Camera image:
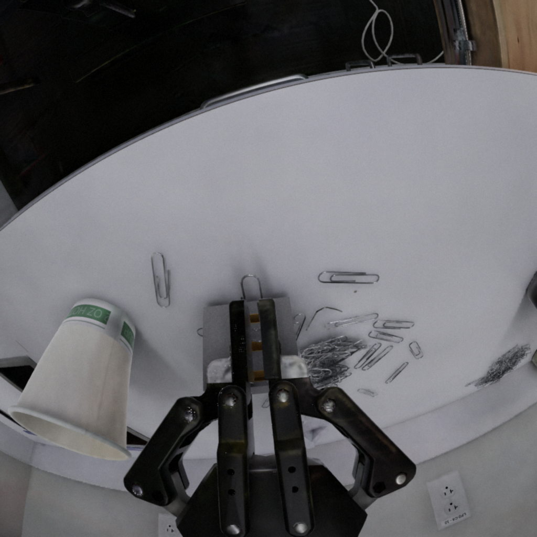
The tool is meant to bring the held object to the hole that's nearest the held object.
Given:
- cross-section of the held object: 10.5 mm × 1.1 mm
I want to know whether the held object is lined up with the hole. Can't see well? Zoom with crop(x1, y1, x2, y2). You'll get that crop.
crop(220, 280, 320, 380)
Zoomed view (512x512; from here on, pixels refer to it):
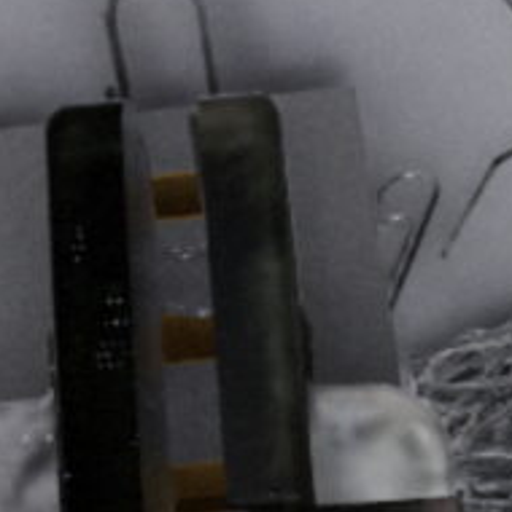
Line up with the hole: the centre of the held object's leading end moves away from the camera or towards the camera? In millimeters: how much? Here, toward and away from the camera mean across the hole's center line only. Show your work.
Leading end at [204, 316], hole at [209, 335]
Gap along the axis ≈ 12.9 mm
Pushed straight in, it lands at [217, 355]
Its miss has a component of 21.3 px towards the camera
Scale that way ≈ 7.83 px/mm
Offset = 21.3 / 7.83 = 2.7 mm
=> away, 2.7 mm
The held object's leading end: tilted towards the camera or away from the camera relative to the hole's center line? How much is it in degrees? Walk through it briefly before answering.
If it were straight, the held object would be seen about 22° from end-on
It's seen about 37° from end-on
Its tail end leans 37 - 22 = 15° away from the camera, so its leading end points towards the camera
=> towards, 15 degrees
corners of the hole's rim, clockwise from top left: [144, 320], [271, 304], [276, 349], [147, 364]
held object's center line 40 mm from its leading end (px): [155, 49]
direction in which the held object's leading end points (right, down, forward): [0.09, 0.78, 0.62]
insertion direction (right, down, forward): [0.08, 0.59, 0.80]
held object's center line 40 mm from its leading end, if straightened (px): [152, 146]
